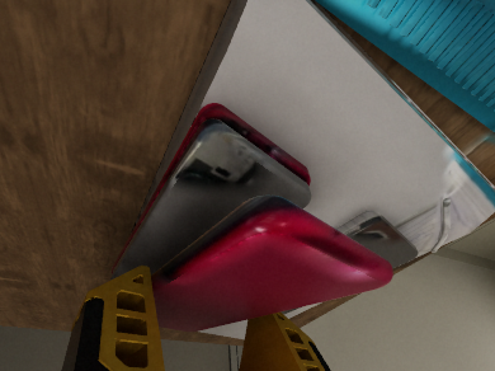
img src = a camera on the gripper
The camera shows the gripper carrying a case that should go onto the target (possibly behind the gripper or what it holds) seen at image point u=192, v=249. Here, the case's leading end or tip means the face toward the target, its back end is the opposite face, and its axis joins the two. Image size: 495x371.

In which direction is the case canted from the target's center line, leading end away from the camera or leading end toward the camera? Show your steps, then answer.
Leading end at (208, 291)
10 mm back along its center line: (207, 309)
If it were straight, that would be at (209, 308)
The difference has a component of 1.4 px away from the camera
At about 0.81 px/mm, that's 1.4 / 0.81 = 1.7 mm
Its back end leans asin(1.7 / 10) = 10° that way, so its leading end points toward the camera
Answer: Toward
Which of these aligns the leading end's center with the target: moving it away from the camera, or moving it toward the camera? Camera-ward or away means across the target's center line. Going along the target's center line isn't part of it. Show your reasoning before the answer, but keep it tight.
Leading end at (208, 291), target at (192, 249)
Gap along the axis ≈ 37.5 mm
Pushed straight on, it lands at (207, 237)
Its miss has a component of 12.6 px toward the camera
Scale that way ≈ 1.03 px/mm
Offset = 12.6 / 1.03 = 12.2 mm
Answer: Away
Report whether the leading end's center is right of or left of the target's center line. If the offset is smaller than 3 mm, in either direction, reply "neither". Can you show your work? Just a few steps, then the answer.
Leading end at (208, 291), target at (192, 249)
Gap along the axis ≈ 37.5 mm
Pushed straight on, it lands at (207, 237)
Its miss has a component of 15.1 px right
Scale that way ≈ 1.6 px/mm
Offset = 15.1 / 1.6 = 9.4 mm
Answer: Right
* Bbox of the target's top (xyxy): [109, 124, 318, 303]
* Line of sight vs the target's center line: 52 degrees
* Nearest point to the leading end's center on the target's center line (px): (192, 301)
